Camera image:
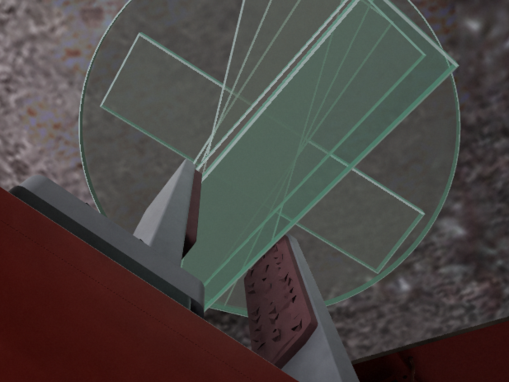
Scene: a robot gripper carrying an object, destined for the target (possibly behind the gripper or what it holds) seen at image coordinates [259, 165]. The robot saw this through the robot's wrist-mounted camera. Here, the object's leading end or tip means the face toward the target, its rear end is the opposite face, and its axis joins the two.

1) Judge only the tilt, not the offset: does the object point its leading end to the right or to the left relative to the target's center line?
right
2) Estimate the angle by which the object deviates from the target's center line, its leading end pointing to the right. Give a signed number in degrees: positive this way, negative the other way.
+4
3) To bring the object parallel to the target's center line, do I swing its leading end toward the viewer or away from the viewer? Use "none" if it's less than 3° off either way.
away
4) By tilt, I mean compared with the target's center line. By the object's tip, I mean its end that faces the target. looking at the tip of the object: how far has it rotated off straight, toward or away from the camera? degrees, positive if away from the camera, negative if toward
-11°
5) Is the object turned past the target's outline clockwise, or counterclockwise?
counterclockwise
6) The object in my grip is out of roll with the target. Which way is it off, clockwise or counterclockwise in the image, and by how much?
Counterclockwise, by 2°.
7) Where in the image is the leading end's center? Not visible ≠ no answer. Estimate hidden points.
(259, 185)
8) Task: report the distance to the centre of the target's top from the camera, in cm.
18.0 cm
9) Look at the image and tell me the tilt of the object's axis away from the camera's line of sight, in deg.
29°
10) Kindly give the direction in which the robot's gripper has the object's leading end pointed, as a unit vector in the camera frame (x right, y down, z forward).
[0.10, -0.50, 0.86]
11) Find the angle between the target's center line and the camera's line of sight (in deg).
16°
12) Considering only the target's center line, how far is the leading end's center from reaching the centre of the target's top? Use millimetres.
21 mm
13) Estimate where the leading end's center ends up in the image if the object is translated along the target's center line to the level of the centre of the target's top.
(260, 166)
